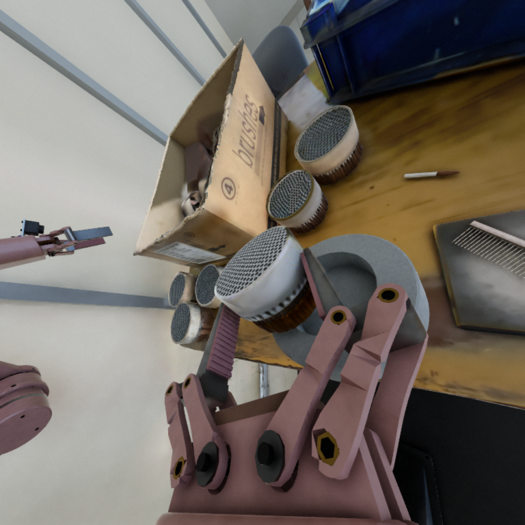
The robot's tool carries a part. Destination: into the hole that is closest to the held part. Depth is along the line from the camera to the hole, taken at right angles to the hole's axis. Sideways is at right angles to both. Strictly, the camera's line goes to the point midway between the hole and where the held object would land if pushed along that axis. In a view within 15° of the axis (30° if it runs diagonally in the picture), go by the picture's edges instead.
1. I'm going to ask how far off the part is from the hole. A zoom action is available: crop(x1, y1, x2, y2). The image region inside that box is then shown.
crop(180, 200, 420, 440)
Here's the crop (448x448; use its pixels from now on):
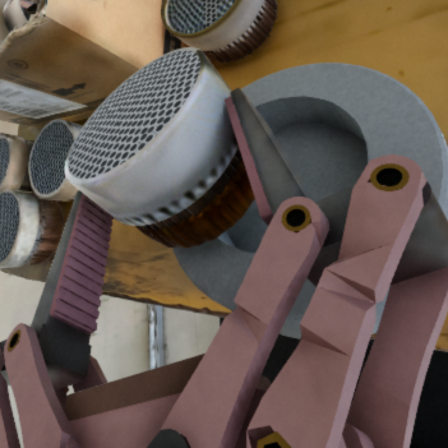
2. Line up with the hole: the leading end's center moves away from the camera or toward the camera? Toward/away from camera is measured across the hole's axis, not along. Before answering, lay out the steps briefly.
Leading end at [200, 181], hole at [268, 165]
Gap along the axis ≈ 4.8 mm
Pushed straight in, it lands at [205, 185]
Its miss has a component of 31.8 px away from the camera
Scale that way ≈ 1.5 px/mm
Offset = 31.8 / 1.5 = 21.2 mm
Final answer: Toward
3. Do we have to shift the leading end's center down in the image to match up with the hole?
No
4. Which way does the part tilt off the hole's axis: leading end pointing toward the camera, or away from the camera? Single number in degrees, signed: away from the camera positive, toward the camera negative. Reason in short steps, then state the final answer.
Leading end at [200, 181]
50 mm back along its center line: [138, 118]
If it were straight, that would be at [134, 128]
The difference has a component of 4.4 px away from the camera
At about 1.02 px/mm, that's 4.4 / 1.02 = 4.3 mm
Its rear end leans asin(4.3 / 50) = 5° that way, so its leading end points toward the camera
Final answer: -5
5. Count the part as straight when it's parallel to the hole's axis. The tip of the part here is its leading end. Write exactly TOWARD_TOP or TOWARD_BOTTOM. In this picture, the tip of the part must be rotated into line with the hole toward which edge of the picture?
TOWARD_TOP
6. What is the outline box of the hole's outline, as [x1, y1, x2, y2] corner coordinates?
[197, 96, 367, 253]
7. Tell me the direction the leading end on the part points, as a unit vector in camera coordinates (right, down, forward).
[0.63, 0.67, 0.40]
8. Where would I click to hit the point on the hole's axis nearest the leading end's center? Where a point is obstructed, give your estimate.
[263, 160]
